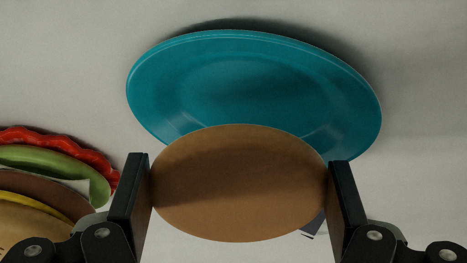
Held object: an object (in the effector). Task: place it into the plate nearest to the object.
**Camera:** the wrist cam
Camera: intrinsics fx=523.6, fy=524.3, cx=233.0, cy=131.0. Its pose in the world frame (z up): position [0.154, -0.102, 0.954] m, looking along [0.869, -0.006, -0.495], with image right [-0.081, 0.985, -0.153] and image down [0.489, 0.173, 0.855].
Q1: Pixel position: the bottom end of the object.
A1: (238, 178)

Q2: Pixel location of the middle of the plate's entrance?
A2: (249, 119)

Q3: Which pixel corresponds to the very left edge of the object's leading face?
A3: (151, 173)

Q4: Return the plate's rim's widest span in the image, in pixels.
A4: 232

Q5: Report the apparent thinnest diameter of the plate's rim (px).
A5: 123

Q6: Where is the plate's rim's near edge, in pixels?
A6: (261, 46)

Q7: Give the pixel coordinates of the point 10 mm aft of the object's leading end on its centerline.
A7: (238, 200)

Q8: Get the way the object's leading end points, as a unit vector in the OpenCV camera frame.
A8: [0.00, -0.76, 0.66]

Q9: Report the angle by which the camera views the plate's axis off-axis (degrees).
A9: 58.7

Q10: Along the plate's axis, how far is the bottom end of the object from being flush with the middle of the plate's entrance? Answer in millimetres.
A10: 26 mm

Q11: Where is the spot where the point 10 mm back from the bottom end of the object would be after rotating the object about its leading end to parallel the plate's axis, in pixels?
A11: (234, 203)

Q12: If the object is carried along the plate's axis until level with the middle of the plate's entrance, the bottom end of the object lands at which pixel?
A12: (248, 118)

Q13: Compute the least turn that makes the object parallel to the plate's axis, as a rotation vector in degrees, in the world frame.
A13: [8, 12, 0]

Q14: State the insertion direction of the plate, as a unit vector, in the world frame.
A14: [0.00, 0.00, -1.00]

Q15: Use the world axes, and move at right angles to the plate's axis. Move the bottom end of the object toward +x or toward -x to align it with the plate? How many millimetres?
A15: 0 mm

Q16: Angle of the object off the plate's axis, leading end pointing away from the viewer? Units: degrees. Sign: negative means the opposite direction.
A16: 11.5

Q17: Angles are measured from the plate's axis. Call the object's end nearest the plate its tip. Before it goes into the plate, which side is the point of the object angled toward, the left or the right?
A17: It's angled toward the left.

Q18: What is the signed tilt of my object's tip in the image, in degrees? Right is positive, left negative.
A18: -8.1°

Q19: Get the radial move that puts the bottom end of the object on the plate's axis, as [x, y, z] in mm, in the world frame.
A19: [-0.1, 0.4, 0.0]
